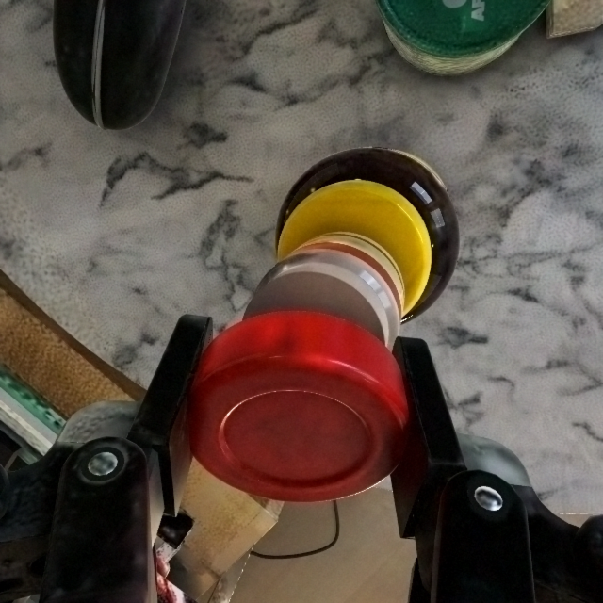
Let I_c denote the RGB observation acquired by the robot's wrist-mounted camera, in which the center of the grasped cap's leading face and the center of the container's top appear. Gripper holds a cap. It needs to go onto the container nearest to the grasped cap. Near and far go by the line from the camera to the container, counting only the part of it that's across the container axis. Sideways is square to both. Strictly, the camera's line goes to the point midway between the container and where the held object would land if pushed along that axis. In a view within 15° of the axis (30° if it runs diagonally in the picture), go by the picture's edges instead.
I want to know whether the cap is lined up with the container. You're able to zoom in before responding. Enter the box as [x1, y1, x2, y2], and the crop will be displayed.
[150, 140, 500, 490]
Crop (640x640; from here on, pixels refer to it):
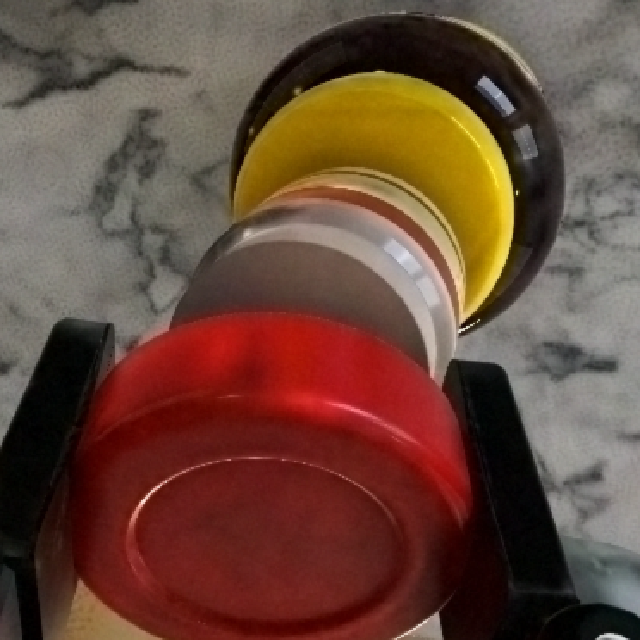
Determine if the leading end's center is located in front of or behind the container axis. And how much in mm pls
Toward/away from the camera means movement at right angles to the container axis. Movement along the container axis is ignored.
2 mm in front
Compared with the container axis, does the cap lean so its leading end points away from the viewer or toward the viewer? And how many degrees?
14.3° toward
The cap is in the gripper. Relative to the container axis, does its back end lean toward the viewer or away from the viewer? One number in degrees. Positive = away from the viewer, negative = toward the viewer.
14.3
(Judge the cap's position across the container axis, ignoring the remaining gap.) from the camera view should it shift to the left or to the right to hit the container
to the left
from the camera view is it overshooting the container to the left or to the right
to the right
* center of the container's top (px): (292, 372)
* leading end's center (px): (272, 458)
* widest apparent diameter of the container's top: 273 px
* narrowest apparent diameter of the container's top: 248 px
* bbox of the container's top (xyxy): [166, 240, 428, 494]
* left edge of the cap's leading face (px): (91, 400)
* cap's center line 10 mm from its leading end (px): (267, 527)
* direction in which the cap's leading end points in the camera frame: [0.05, -0.61, 0.79]
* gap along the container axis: 27 mm
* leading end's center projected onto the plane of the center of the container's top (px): (318, 374)
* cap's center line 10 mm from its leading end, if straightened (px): (249, 499)
